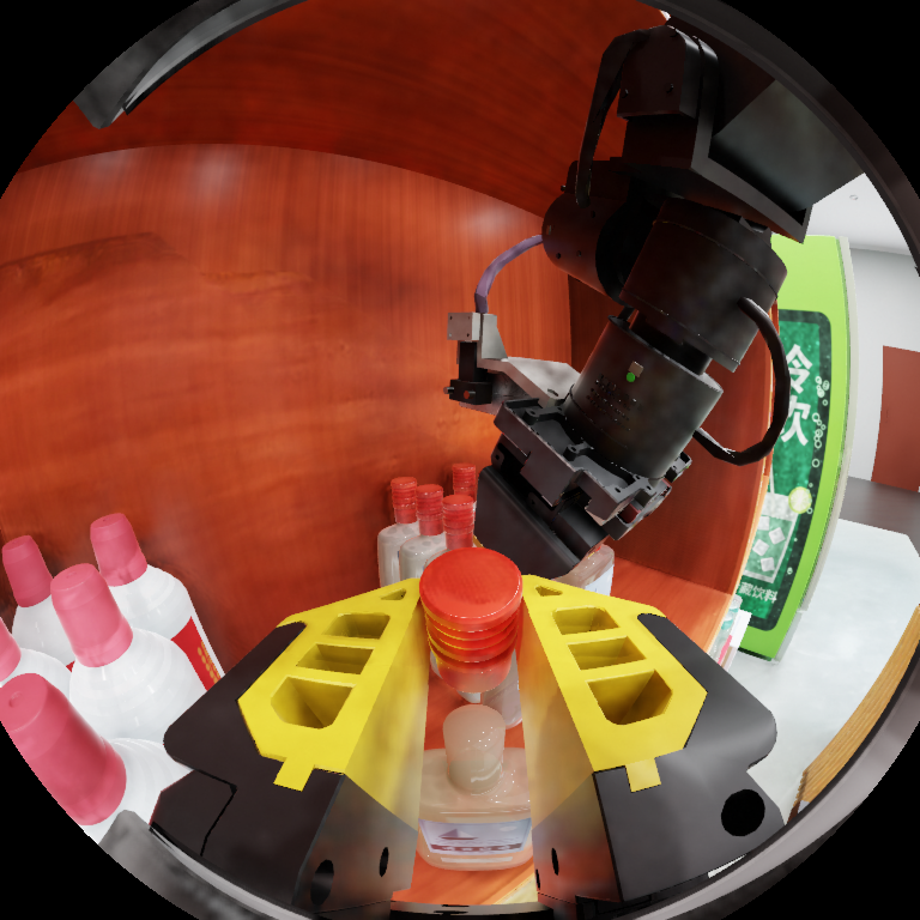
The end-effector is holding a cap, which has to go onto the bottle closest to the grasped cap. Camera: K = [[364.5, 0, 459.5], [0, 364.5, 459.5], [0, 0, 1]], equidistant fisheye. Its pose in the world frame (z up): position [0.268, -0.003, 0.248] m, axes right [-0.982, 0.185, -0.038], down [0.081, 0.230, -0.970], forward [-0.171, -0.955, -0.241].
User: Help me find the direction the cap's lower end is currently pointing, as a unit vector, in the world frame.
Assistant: [-0.06, -0.25, -0.97]

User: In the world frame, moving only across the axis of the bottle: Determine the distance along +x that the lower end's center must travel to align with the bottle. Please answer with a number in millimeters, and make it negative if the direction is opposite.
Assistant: 2

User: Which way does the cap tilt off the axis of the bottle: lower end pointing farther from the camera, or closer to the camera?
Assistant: farther

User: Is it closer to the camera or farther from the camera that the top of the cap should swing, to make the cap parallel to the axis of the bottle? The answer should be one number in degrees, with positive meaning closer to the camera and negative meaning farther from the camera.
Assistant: -15

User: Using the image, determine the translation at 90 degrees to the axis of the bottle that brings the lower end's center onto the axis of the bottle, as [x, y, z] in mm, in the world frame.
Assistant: [2.5, 10.0, 0.0]

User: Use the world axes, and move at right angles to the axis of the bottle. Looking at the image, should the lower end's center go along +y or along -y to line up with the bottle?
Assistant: +y

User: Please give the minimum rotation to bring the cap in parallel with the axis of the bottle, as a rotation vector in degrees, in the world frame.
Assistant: [15, -3, 0]

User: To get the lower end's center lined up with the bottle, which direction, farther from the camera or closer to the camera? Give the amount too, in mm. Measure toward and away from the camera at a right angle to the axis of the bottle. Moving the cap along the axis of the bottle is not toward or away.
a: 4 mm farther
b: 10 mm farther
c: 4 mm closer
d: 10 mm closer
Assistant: d

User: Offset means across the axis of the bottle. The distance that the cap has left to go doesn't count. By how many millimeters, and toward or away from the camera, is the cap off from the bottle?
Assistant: 10 mm away from the camera.
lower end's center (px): (474, 662)
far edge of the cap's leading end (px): (473, 633)
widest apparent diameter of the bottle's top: 63 px
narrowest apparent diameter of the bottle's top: 47 px
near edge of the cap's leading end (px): (475, 694)
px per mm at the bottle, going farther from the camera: 2.6
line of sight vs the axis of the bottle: 34°
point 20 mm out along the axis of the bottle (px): (473, 686)
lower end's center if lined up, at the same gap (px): (473, 688)
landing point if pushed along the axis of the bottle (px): (475, 701)
